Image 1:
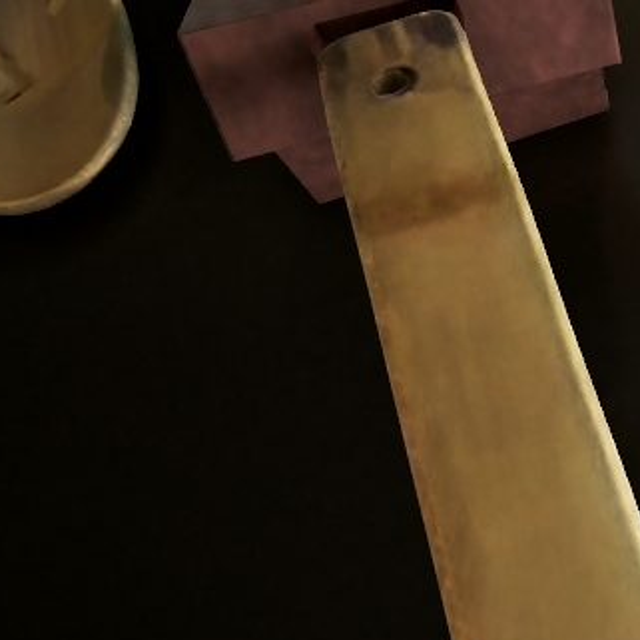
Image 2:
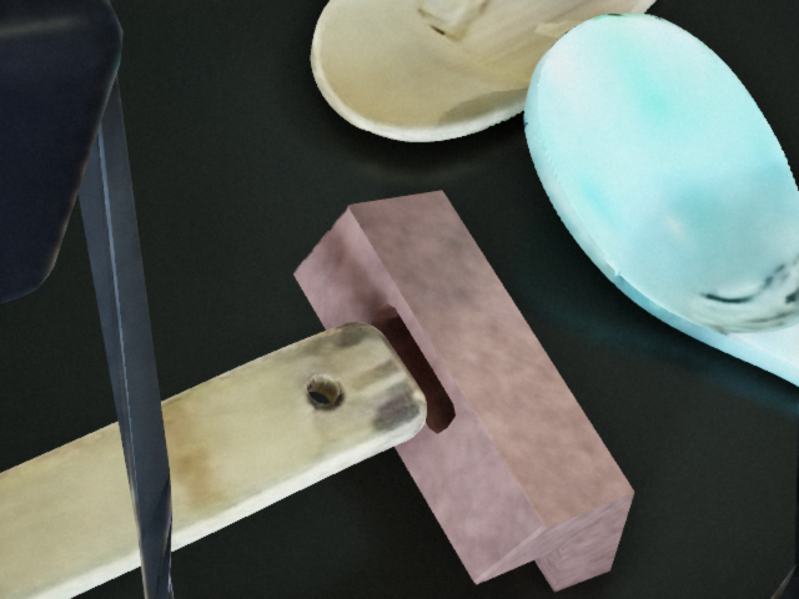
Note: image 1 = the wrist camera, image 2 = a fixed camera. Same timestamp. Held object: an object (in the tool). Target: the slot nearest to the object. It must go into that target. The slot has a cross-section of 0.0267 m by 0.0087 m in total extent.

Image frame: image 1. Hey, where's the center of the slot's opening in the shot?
(387, 33)

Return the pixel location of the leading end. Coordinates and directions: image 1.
(388, 34)

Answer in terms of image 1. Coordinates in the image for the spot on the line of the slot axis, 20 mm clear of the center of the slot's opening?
(393, 67)

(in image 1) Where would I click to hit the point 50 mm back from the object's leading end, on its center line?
(445, 235)

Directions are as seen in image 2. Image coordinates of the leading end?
(403, 370)

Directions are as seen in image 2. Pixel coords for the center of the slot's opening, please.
(412, 368)

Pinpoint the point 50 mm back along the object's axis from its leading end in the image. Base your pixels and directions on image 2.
(168, 475)

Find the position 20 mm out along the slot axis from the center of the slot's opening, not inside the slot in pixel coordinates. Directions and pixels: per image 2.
(336, 389)

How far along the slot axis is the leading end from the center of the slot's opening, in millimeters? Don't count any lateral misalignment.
3 mm

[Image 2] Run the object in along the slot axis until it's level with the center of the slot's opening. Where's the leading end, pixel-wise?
(413, 367)

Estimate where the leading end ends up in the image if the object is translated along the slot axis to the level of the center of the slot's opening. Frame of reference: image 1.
(387, 30)

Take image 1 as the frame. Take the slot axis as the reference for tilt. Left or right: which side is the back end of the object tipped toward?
Right

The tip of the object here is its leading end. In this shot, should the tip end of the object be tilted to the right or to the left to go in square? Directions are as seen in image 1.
It should be tilted to the right.

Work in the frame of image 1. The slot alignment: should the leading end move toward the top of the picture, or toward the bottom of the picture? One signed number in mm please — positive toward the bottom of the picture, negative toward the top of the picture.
0

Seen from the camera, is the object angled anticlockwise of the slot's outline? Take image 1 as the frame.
Yes

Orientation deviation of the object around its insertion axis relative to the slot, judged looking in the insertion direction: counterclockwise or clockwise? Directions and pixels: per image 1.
counterclockwise

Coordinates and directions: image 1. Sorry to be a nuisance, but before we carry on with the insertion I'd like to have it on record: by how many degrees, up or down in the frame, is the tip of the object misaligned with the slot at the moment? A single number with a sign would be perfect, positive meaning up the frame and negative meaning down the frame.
+18°

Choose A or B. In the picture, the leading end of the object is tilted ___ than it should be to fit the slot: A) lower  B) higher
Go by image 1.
B
